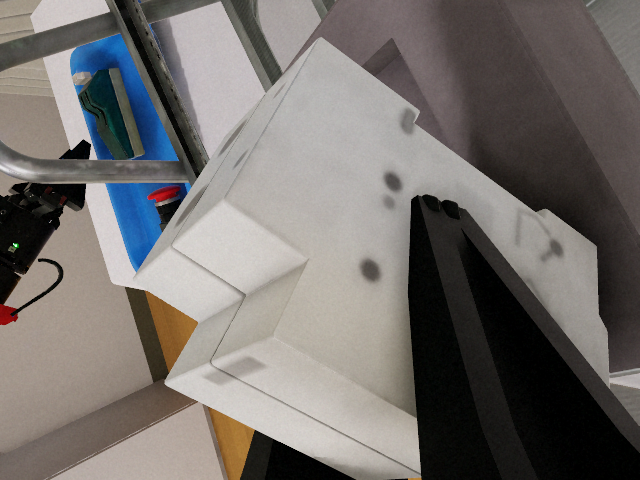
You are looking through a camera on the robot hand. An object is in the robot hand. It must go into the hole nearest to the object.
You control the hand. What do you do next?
Swing the object's tail end 39° toward the top of the picture and 13° away from the viewer, pivoting on its leading end. Move the object 0.0023 m toward the bottom of the picture and 0.0252 m away from the viewer. Then push it straight in.
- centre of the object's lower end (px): (409, 188)
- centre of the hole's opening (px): (411, 198)
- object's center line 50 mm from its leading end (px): (354, 435)
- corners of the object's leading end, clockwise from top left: (310, 28), (596, 242), (474, 294), (226, 136)
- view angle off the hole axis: 44°
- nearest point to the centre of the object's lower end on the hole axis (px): (339, 226)
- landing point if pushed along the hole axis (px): (485, 160)
